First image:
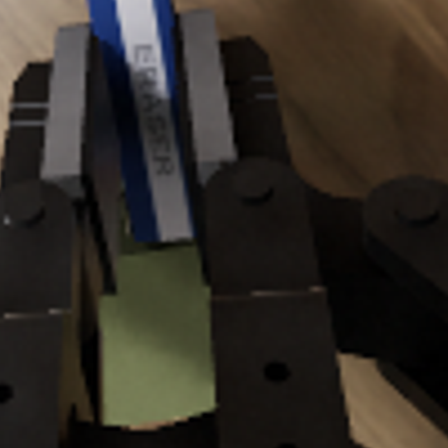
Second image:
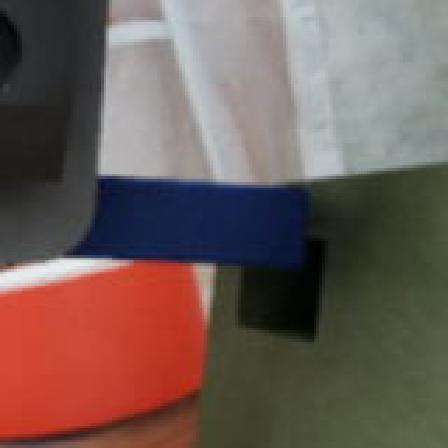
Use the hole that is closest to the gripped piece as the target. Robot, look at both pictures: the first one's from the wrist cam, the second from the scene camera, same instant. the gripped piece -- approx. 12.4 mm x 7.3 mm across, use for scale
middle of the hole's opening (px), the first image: (167, 204)
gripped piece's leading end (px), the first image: (170, 225)
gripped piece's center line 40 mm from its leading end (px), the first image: (136, 35)
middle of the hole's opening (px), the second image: (277, 279)
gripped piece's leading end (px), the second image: (275, 224)
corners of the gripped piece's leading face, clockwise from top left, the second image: (249, 184), (312, 188), (306, 269), (244, 254)
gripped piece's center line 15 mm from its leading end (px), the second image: (127, 215)
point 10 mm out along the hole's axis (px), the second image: (180, 265)
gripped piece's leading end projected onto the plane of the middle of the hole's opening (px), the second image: (283, 225)
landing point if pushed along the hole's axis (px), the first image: (171, 228)
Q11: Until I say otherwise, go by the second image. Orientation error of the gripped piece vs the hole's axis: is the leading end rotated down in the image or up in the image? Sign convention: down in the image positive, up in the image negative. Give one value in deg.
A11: -5
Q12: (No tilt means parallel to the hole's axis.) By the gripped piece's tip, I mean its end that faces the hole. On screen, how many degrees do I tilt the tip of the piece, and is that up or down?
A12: 5°, down
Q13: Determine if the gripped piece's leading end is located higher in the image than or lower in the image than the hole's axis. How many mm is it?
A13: higher, 5.3 mm
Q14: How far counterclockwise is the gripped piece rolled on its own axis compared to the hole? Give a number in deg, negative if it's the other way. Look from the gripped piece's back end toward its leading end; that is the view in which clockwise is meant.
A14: -5
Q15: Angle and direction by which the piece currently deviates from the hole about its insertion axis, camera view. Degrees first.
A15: 5° clockwise
